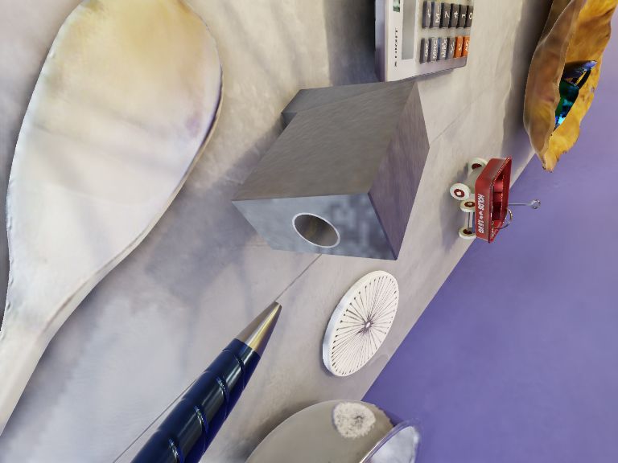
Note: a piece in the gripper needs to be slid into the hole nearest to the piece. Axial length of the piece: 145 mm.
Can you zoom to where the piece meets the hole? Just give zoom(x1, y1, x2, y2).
zoom(130, 93, 500, 463)
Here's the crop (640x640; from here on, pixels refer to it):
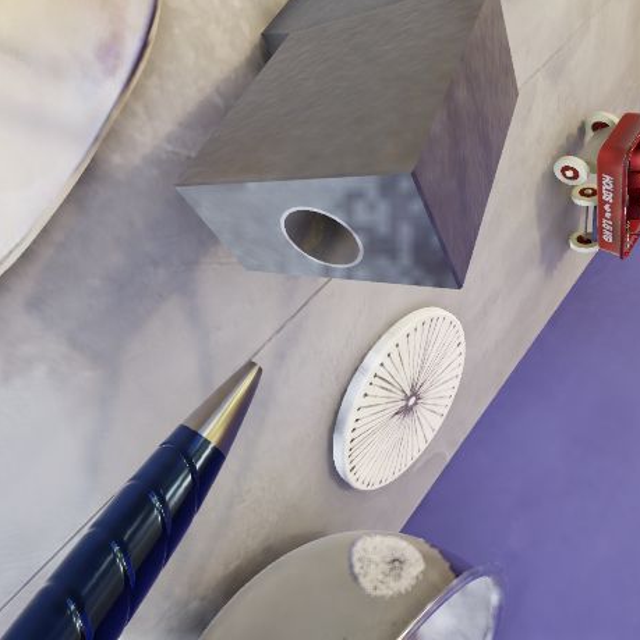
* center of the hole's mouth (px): (321, 238)
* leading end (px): (255, 366)
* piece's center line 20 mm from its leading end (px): (174, 480)
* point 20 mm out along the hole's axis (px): (276, 326)
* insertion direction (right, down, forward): [0.40, -0.76, 0.51]
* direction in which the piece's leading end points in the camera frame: [0.50, -0.64, 0.59]
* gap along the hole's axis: 28 mm
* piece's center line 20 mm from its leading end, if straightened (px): (191, 492)
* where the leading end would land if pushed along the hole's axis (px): (322, 234)
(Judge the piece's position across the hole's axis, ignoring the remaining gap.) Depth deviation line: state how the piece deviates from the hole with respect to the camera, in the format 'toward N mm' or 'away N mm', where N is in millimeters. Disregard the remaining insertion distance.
toward 2 mm
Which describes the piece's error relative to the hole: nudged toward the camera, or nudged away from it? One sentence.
It's nudged toward the camera.
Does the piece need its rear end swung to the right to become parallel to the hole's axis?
yes
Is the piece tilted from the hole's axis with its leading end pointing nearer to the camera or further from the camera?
further
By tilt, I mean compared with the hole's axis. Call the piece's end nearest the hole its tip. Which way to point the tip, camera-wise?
Toward the camera.
